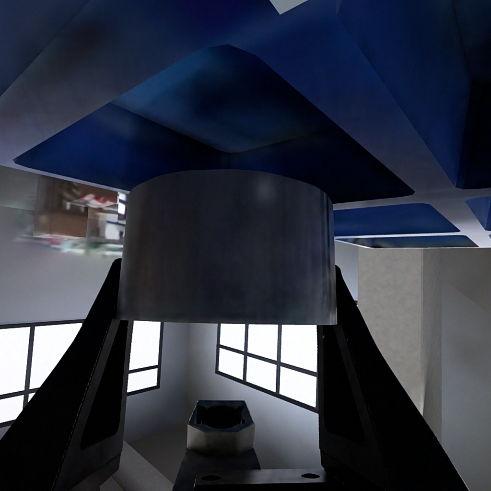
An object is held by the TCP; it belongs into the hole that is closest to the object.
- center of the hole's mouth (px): (228, 180)
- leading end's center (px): (231, 211)
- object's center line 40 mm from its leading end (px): (228, 319)
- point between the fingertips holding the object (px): (229, 266)
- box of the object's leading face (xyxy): [128, 169, 332, 235]
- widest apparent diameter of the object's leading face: 204 px
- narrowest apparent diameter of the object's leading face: 65 px
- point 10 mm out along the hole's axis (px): (227, 207)
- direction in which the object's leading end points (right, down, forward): [0.02, -0.98, 0.21]
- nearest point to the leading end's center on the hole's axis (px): (227, 207)
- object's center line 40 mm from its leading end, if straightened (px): (226, 318)
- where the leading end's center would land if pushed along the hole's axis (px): (233, 186)

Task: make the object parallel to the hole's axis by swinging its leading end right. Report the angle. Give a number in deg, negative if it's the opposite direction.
+1

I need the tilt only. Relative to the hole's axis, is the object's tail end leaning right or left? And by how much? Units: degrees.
right, 1°

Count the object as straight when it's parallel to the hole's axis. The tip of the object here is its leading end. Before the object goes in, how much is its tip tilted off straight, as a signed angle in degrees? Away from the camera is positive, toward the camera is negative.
+8°

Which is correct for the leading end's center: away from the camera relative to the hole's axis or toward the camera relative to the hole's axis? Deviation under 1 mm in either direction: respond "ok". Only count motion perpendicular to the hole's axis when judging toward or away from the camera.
away

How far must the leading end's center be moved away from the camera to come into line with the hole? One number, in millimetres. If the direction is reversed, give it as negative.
-8.1
